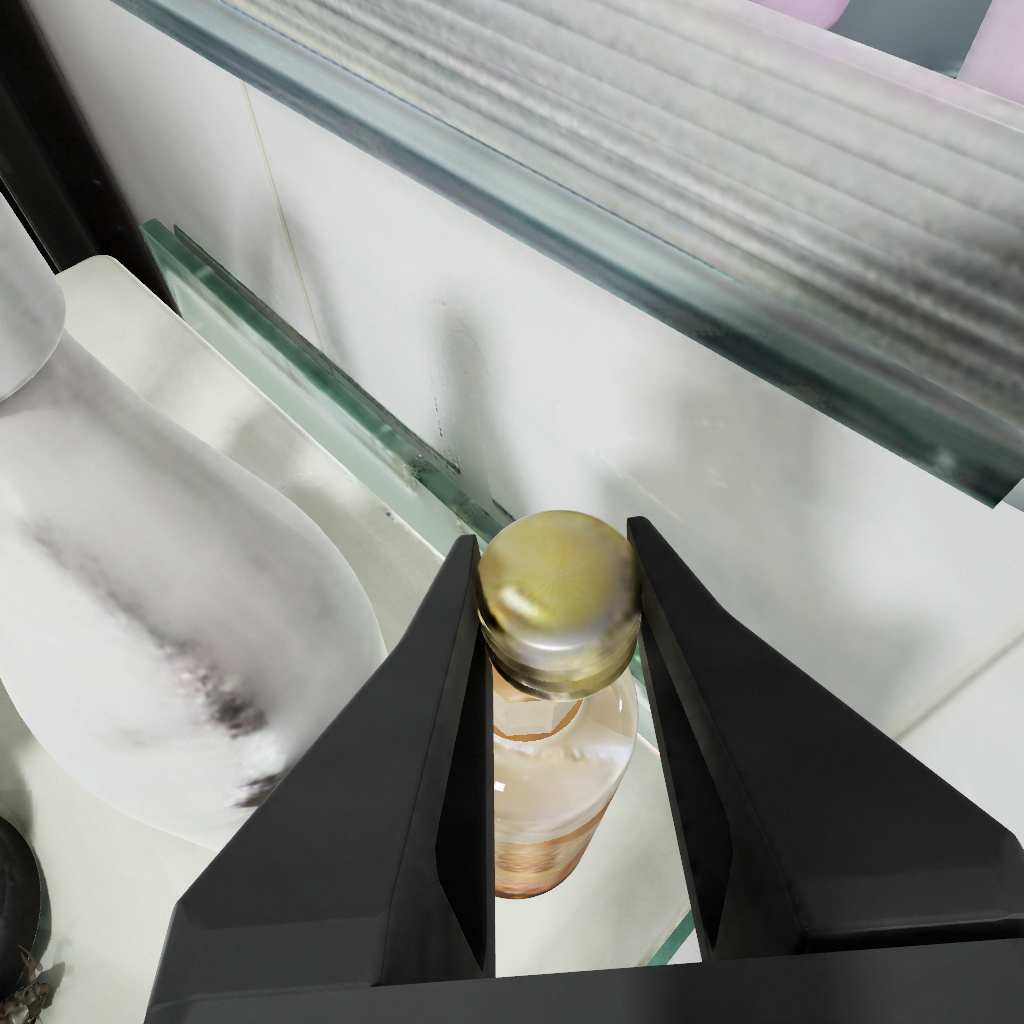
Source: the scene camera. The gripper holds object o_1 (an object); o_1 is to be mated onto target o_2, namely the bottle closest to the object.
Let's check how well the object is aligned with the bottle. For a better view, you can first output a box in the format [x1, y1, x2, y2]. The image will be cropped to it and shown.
[390, 440, 730, 780]
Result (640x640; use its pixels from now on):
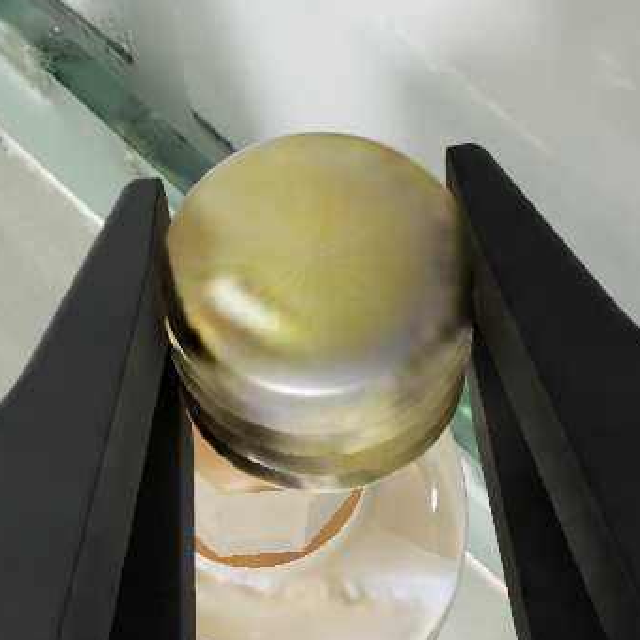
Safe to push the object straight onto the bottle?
No. Tilt the object's rear end 5° right, pivoting on its leading end. Shift the object 6 mm left and 3 mm toward the camera. Then push it straight on.
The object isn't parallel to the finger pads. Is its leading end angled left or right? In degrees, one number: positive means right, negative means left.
-1
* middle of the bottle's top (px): (253, 403)
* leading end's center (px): (319, 352)
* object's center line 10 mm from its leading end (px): (316, 301)
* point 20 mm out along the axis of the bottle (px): (255, 309)
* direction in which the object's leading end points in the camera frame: [0.08, 0.55, 0.83]
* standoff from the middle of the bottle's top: 6 mm
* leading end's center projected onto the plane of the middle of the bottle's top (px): (317, 376)
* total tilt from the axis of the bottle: 5°
